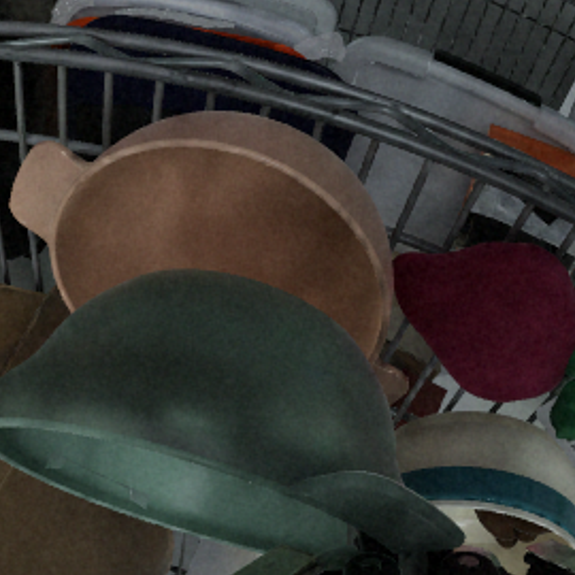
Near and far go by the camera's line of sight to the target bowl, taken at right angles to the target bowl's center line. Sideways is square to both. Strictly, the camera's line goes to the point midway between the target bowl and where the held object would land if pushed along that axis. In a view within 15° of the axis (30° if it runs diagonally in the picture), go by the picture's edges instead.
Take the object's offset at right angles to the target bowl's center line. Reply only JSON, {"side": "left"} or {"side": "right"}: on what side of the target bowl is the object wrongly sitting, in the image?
{"side": "right"}

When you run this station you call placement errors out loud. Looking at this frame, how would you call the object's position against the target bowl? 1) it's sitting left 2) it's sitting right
2

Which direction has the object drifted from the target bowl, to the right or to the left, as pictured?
It has drifted to the right.

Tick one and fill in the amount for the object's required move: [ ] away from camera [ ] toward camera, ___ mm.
Away from camera, 14.4 mm

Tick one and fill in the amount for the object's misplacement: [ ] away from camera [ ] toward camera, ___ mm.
Toward camera, 14.4 mm

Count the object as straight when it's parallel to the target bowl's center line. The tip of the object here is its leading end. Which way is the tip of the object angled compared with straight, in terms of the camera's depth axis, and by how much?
Toward the camera, 17°

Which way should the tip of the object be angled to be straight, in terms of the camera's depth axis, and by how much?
Away from the camera, 17°
